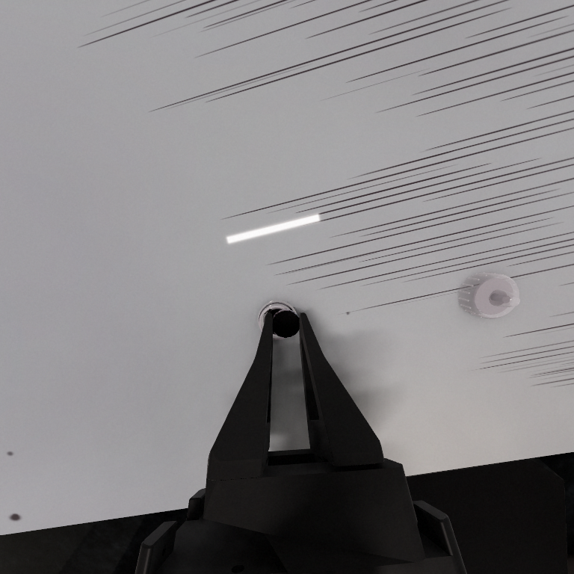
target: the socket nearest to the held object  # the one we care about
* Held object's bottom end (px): [285, 322]
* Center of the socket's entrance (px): [276, 322]
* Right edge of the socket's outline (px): [292, 326]
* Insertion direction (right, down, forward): [0.04, -0.16, 0.99]
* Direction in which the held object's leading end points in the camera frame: [-0.06, -0.19, 0.98]
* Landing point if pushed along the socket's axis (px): [285, 321]
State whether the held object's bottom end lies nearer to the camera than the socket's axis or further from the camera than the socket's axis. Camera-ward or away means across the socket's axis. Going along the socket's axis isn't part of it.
Nearer
